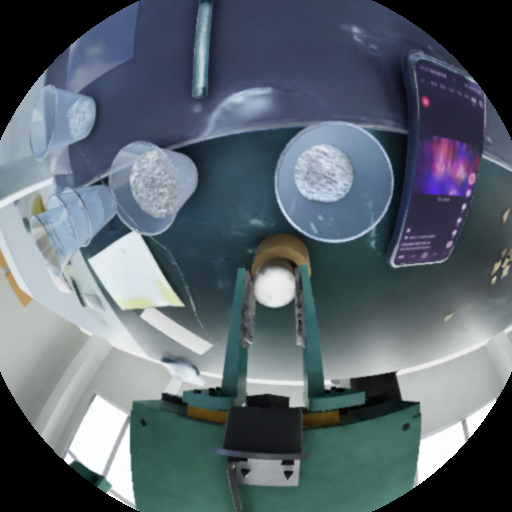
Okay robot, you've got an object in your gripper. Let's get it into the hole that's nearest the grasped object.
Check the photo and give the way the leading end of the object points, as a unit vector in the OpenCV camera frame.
[0.12, -0.31, 0.94]

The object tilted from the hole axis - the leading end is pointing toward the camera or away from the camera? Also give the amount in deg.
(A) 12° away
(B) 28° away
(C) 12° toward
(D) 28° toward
A

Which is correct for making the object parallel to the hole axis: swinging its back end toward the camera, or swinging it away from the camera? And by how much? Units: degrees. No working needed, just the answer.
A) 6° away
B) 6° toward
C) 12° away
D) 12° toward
C

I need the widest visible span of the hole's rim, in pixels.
38 px

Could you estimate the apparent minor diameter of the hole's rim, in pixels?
31 px

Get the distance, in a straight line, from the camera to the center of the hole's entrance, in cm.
15.0 cm

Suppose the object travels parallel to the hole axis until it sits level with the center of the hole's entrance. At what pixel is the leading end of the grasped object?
[275, 271]

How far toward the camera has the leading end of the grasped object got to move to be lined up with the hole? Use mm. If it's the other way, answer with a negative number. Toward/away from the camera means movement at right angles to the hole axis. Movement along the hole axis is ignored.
-1.4

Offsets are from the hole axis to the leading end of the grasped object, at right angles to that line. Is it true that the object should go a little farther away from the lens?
Yes

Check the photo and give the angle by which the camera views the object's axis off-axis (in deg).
24°

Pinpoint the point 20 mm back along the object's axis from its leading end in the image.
[274, 287]

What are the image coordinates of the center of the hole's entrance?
[280, 273]

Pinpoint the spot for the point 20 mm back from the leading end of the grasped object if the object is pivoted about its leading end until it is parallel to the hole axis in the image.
[272, 292]

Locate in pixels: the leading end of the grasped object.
[275, 275]
